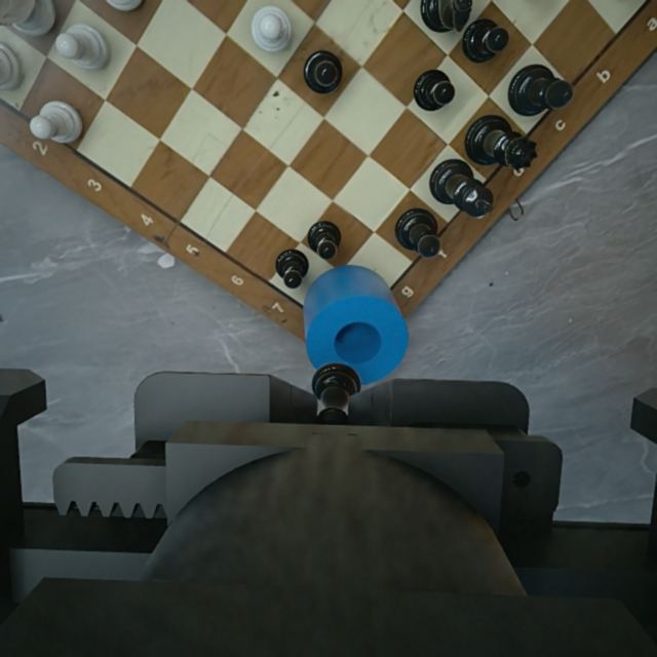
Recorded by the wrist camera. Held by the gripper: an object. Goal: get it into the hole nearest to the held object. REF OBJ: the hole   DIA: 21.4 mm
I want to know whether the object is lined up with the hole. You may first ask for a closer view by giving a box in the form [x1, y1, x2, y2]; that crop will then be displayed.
[230, 260, 410, 440]
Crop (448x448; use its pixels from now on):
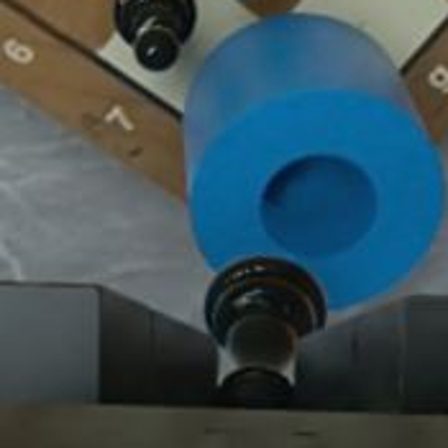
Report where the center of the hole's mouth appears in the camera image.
(318, 207)
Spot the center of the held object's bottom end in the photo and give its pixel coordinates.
(266, 303)
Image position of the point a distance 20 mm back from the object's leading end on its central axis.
(257, 387)
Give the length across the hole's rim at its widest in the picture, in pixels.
119 px
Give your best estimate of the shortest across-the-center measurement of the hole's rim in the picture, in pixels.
102 px
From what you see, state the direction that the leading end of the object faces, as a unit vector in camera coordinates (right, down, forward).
[0.07, -0.49, 0.87]
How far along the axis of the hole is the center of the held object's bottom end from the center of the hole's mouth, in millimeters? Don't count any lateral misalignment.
41.9 mm
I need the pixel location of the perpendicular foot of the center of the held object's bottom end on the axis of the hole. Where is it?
(352, 337)
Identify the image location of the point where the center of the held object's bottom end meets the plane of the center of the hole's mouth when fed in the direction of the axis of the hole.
(245, 176)
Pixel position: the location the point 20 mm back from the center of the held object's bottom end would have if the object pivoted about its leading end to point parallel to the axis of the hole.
(279, 383)
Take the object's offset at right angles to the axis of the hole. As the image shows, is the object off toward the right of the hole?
No
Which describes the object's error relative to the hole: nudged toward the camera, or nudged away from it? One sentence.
It's nudged toward the camera.
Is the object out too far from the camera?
No
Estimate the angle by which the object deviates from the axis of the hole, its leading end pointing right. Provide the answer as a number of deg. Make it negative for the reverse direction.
9
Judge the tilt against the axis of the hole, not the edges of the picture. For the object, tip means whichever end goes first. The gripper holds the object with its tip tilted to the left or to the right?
The tip is tilted to the right.
